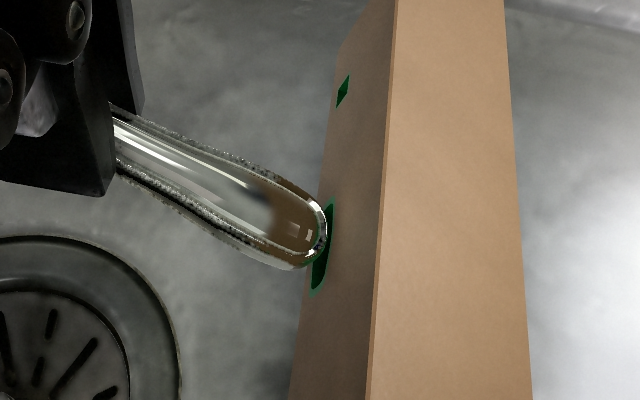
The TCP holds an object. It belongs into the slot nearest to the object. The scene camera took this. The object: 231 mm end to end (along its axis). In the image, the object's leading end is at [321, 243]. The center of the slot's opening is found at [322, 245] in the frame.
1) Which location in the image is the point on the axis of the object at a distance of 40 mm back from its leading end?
[169, 166]
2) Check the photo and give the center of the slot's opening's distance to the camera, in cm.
14.5 cm
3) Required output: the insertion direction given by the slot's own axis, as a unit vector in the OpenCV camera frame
[0.91, 0.31, 0.27]
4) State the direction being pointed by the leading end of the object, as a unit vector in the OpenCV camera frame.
[0.80, 0.44, 0.42]
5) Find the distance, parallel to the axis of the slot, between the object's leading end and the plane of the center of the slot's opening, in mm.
0.6 mm
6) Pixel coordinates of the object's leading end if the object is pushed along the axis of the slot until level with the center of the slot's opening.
[323, 244]
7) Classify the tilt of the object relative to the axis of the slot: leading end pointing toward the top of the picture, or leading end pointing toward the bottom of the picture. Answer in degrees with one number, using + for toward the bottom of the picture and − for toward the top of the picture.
+8.5
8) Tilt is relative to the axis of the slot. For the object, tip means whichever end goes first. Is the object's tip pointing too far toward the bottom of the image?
Yes
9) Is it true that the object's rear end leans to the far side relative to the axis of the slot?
no
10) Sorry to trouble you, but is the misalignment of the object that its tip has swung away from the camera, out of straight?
Yes
